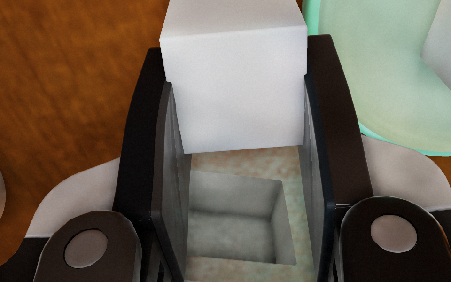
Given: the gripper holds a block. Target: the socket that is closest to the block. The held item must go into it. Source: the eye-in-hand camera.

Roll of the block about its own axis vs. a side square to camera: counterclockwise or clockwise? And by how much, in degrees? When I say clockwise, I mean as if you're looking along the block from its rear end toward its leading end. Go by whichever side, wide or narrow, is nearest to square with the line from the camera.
0°
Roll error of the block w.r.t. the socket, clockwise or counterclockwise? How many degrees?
0°
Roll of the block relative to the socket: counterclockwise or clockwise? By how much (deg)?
0°
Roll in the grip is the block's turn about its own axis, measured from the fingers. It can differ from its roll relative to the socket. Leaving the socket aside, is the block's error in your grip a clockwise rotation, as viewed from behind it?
No
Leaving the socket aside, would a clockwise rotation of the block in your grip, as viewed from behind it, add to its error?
No
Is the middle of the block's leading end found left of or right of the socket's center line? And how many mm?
left, 3.4 mm
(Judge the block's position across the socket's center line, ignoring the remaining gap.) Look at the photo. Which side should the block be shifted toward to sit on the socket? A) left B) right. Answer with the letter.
B
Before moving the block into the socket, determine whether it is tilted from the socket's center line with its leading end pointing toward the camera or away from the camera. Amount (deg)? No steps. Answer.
away, 2°
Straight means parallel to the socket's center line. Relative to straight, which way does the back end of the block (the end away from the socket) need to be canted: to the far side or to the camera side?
Far side
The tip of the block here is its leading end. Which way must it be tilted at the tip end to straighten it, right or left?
left
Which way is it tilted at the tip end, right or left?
right
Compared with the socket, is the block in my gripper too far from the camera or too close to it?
It's too far from the camera.
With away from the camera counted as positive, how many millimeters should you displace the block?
-6.3 mm
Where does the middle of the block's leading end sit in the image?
(239, 115)
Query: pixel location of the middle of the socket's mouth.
(233, 212)
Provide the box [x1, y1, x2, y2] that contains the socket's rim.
[172, 169, 297, 265]
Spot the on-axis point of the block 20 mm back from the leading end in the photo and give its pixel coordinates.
(232, 27)
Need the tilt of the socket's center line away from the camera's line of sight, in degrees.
45°
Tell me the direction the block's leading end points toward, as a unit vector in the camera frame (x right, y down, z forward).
[0.09, 0.85, 0.52]
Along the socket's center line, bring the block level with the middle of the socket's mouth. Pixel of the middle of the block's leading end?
(223, 190)
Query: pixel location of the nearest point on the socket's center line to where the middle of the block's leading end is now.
(252, 135)
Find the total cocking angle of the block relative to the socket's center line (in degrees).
14°
